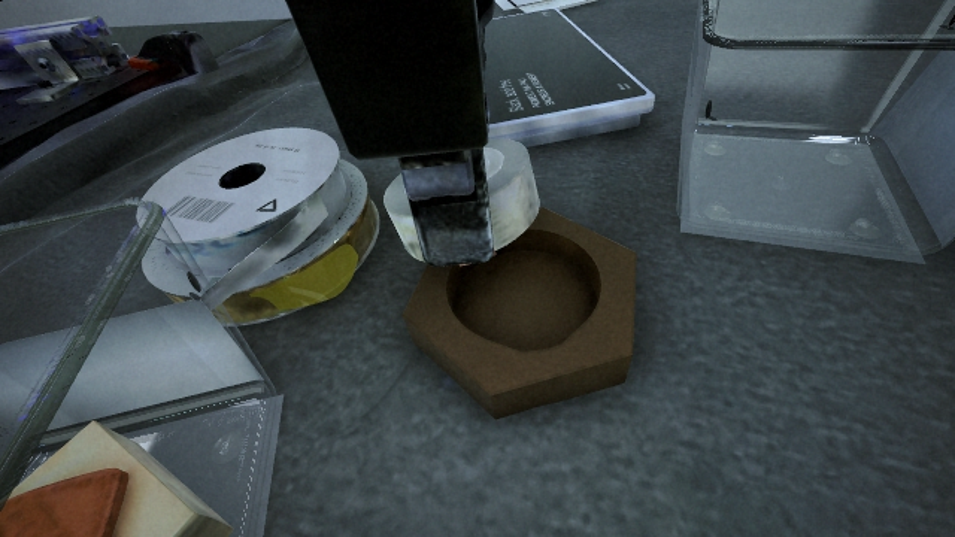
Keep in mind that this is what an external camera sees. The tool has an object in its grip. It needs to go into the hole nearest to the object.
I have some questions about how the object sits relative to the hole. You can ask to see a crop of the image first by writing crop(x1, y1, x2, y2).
crop(310, 90, 650, 430)
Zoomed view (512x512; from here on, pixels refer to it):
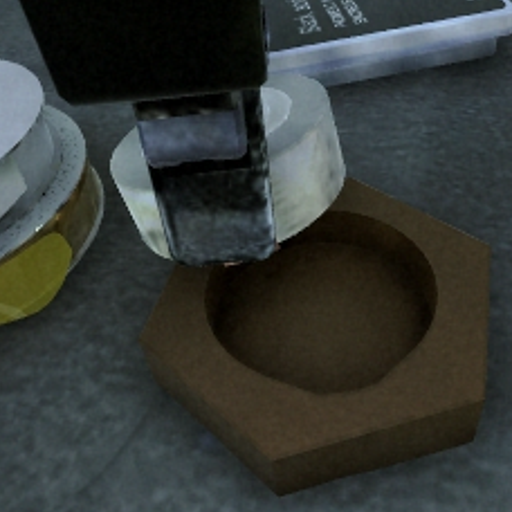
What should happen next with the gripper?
Swing the object's top 9.9° to the right and 8.9° nearer to the camera, pivoting on its leading end. Move the object 16 mm to the right and 24 mm nearer to the camera. Then push it straight in.
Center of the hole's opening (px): (318, 289)
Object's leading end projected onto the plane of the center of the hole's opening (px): (246, 227)
